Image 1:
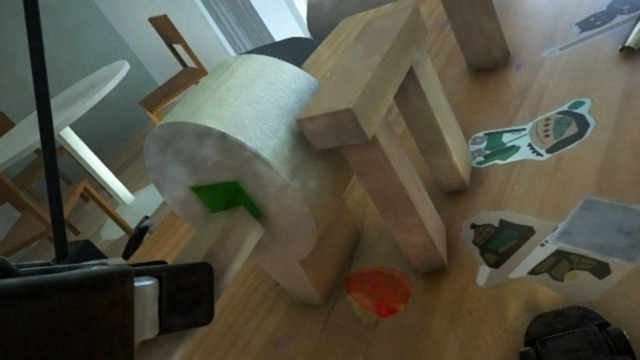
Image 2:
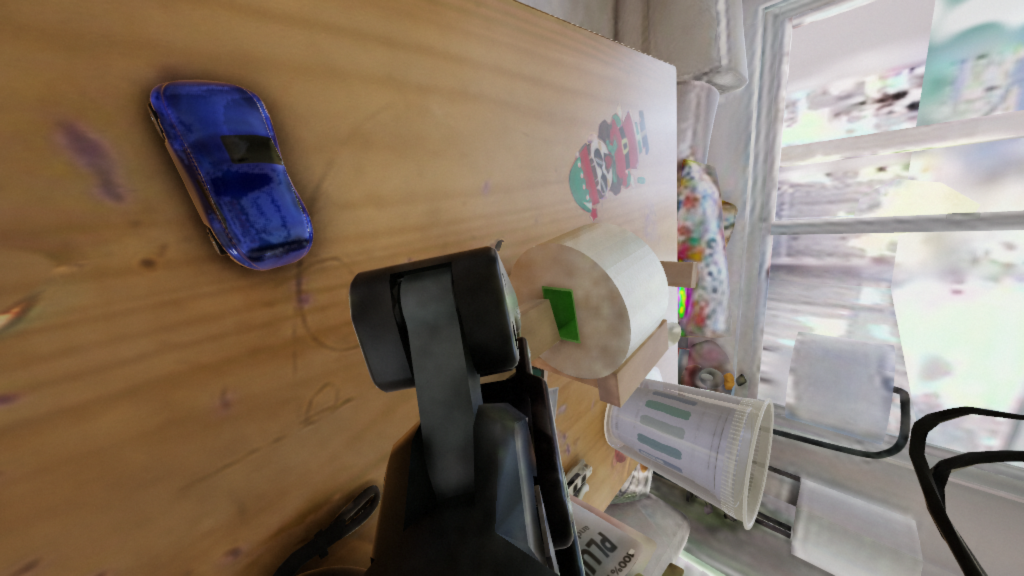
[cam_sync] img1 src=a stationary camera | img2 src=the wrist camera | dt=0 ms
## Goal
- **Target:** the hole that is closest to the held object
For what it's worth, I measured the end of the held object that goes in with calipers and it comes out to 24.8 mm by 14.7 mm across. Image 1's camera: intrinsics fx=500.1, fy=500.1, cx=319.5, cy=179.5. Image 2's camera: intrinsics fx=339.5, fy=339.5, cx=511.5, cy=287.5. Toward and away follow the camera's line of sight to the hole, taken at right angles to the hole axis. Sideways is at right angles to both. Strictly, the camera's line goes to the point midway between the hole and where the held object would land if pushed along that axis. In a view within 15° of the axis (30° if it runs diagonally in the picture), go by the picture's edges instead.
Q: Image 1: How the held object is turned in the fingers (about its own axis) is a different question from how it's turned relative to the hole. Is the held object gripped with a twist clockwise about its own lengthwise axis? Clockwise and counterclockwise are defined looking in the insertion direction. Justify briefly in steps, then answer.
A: Across its leading end, its midline runs from x=224, y=209 to x=248, y=233
Square in the fingers, that would run from x=226, y=209 to x=246, y=233
So it's rolled about 8° counterclockwise
Final answer: no
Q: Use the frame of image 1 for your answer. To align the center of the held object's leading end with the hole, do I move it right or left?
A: left
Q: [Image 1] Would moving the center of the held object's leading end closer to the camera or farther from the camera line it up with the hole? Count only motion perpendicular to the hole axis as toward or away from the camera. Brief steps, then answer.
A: Image 1: leading end at x=236, y=221, hole at x=226, y=201
Image 2: leading end at x=545, y=319, hole at x=560, y=314
Let g be the gap along the axis, d the offset away from image 1's camera, and s the offset to the right in image 1
s ≈ 8.4 mm
In image 1 it looks 4.2 mm out along the axis: 0.87 g + 0.49 d - 0.01 s = 4.2
In image 2 it looks -2.5 mm across the axis (down is positive): -1.0 d - 0.08 s = -2.5
Solving: g = 3.9 mm, d = 1.8 mm
Final answer: closer
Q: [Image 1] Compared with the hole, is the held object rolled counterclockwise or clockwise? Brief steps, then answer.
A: Across its leading end, its midline runs from x=224, y=209 to x=248, y=233
Matched to the hole, that would run from x=226, y=209 to x=246, y=233
So it's rolled about 8° counterclockwise
Final answer: counterclockwise
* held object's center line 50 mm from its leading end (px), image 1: x=162, y=325
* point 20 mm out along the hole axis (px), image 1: x=198, y=237
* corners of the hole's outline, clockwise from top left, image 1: x=190, y=187, x=236, y=181, x=263, y=215, x=217, y=219
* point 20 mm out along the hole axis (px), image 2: x=537, y=329
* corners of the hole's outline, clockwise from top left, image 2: x=543, y=288, x=571, y=291, x=578, y=341, x=551, y=334
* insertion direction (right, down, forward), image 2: [0.68, -0.35, 0.64]
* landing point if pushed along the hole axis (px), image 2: x=549, y=316
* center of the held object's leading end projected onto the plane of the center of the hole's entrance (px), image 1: x=241, y=214
